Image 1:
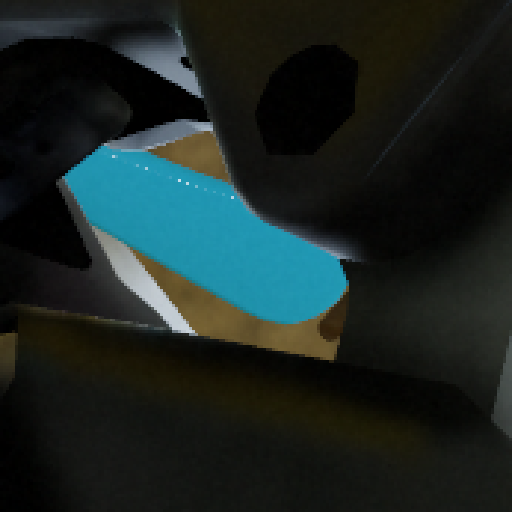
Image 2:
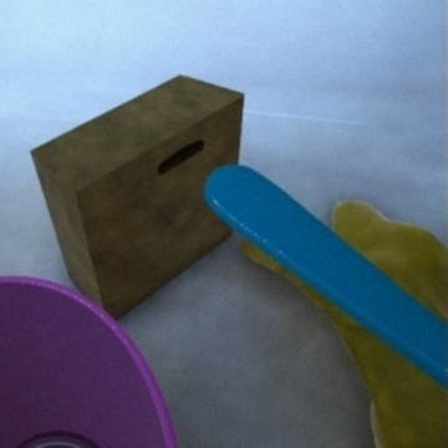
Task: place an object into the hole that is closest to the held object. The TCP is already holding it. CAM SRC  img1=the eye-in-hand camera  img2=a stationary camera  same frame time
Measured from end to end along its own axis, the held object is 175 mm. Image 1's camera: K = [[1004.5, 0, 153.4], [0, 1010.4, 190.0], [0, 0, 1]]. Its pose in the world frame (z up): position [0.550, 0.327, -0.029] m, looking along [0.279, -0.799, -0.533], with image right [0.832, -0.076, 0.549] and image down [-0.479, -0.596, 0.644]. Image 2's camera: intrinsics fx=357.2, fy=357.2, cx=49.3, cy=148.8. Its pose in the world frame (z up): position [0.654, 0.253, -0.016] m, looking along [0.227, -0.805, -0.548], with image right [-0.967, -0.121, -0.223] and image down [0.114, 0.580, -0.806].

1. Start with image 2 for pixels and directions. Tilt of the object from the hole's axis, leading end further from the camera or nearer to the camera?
nearer
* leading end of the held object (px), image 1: (334, 292)
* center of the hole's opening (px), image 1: (361, 298)
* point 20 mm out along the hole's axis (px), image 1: (321, 288)
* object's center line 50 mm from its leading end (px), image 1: (155, 210)
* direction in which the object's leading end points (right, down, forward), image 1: [0.72, 0.34, 0.60]
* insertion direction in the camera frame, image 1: [0.56, 0.19, 0.81]
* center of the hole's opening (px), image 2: (181, 155)
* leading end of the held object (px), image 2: (213, 172)
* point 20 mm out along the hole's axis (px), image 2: (226, 179)
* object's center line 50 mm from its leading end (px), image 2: (365, 289)
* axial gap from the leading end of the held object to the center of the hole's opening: 15 mm
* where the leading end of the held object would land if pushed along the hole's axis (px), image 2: (181, 155)
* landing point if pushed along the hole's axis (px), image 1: (363, 299)
